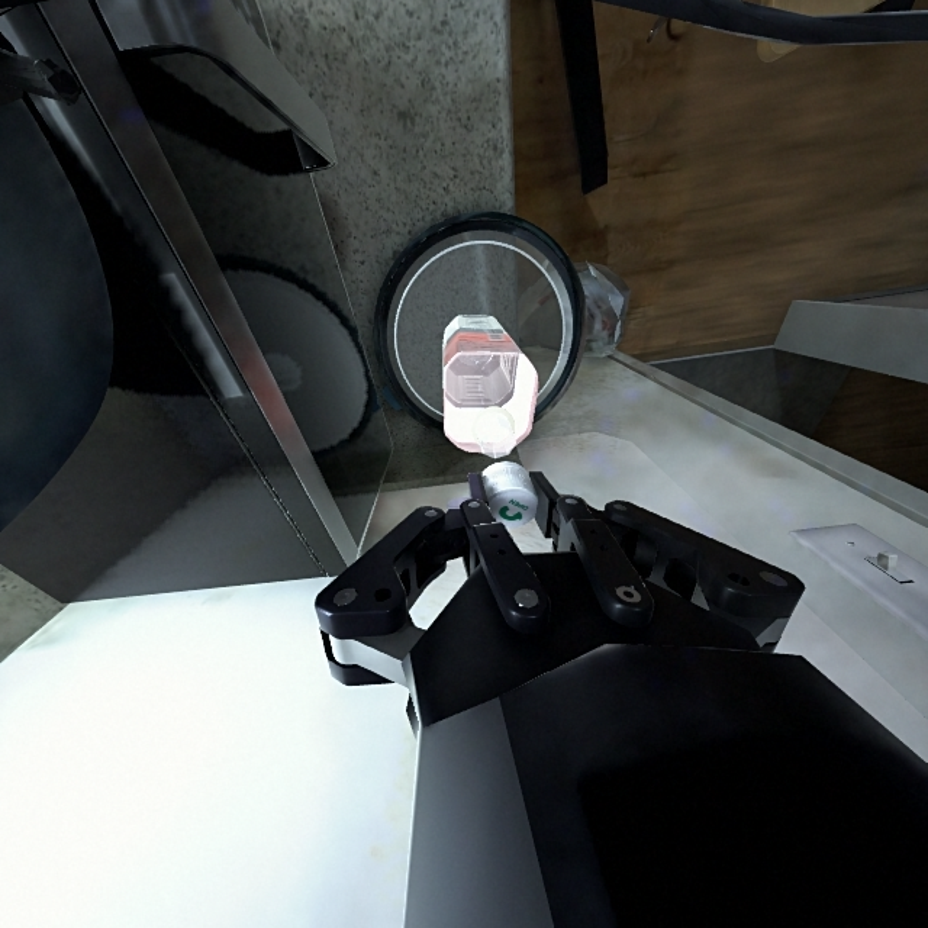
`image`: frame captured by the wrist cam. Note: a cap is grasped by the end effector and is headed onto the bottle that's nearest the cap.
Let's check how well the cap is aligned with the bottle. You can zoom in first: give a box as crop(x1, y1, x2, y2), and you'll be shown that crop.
crop(430, 400, 580, 550)
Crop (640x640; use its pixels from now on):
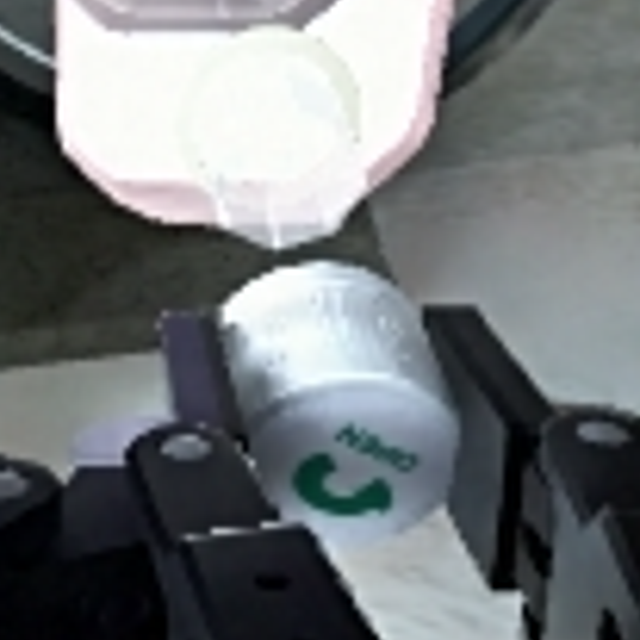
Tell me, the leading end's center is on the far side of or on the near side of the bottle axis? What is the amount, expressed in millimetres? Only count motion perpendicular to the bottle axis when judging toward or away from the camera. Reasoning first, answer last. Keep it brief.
Leading end at (309, 355), bottle at (286, 181)
Gap along the axis ≈ 31.8 mm
Pushed straight on, it lands at (281, 234)
Its miss has a component of 50.5 px to the far side
Scale that way ≈ 5.41 px/mm
Offset = 50.5 / 5.41 = 9.3 mm
Answer: 9.3 mm to the far side
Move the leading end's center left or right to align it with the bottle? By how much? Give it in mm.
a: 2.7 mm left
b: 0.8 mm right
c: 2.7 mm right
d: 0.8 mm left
c
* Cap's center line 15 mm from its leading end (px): (327, 427)
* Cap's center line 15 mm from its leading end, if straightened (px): (325, 425)
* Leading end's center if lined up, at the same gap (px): (315, 297)
